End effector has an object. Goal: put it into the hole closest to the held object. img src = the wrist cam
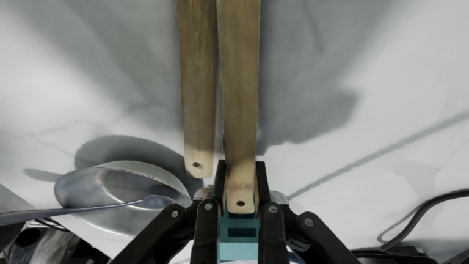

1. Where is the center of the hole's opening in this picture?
[241, 214]
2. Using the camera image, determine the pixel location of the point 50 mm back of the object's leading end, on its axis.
[241, 178]
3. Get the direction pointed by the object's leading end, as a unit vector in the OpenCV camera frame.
[0.02, 0.83, 0.56]
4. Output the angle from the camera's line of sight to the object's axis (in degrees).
30.5 degrees
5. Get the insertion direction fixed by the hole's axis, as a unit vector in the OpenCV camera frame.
[0.02, 0.80, 0.60]
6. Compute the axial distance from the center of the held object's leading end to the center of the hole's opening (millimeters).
3.0 mm
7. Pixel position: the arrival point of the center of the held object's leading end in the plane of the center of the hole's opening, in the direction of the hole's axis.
[241, 213]
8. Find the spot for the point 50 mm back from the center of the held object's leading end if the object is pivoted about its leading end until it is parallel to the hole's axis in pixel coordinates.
[241, 180]
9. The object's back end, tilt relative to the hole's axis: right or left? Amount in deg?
Left, 0.1 degrees
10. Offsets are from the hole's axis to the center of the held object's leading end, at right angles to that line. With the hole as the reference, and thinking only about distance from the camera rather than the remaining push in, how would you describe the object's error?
Further from the camera than the target
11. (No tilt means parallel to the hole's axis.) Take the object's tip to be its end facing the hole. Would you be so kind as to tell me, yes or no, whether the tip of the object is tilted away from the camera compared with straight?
No
